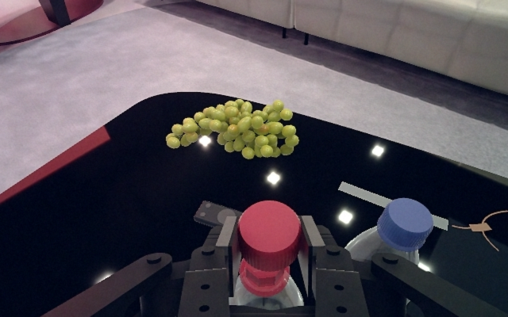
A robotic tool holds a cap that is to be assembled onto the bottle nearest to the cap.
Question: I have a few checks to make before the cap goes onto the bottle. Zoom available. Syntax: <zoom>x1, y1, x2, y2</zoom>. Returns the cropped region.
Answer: <zoom>190, 157, 350, 317</zoom>
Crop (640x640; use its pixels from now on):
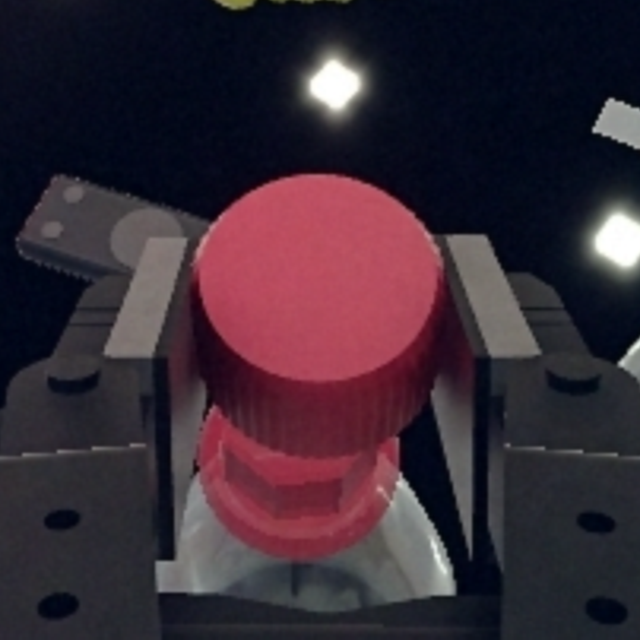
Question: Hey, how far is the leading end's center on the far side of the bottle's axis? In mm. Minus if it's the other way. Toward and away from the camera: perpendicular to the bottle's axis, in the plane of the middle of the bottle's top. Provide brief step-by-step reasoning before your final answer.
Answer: Leading end at [318, 339], bottle at [297, 405]
Gap along the axis ≈ 33.9 mm
Pushed straight on, it lands at [316, 458]
Its miss has a component of 52.3 px toward the camera
Scale that way ≈ 6.56 px/mm
Offset = 52.3 / 6.56 = 8.0 mm
Answer: -8.0
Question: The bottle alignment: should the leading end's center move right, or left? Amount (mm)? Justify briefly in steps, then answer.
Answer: Leading end at [318, 339], bottle at [297, 405]
Gap along the axis ≈ 33.9 mm
Pushed straight on, it lands at [316, 458]
Its miss has a component of 18.6 px right
Scale that way ≈ 6.84 px/mm
Offset = 18.6 / 6.84 = 2.7 mm
Answer: 2.7 mm left
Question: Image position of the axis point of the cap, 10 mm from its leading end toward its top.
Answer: [317, 298]
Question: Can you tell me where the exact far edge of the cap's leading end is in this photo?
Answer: [317, 235]
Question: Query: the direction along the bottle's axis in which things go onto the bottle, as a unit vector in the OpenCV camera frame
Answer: [0.03, 0.70, 0.71]
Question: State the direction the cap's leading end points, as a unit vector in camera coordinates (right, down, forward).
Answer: [0.04, 0.69, 0.72]
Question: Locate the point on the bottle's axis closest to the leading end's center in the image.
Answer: [296, 283]
